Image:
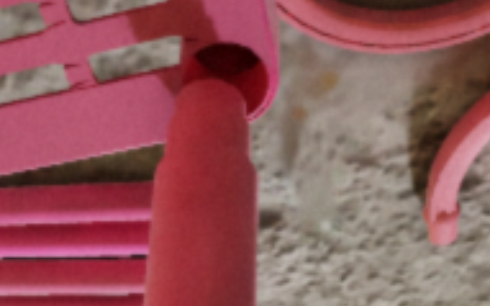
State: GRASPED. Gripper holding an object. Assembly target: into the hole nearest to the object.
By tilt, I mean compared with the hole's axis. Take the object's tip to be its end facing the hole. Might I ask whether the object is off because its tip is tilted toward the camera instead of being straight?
Yes
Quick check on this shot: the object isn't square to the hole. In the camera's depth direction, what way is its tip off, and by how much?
Toward the camera, 9°
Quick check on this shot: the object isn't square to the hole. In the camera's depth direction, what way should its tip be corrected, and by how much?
Away from the camera, 9°
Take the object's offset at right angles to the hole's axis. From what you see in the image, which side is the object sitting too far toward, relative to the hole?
The left
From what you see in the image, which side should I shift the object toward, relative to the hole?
The right
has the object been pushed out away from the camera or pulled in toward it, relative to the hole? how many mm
pushed out away from the camera, 4.9 mm
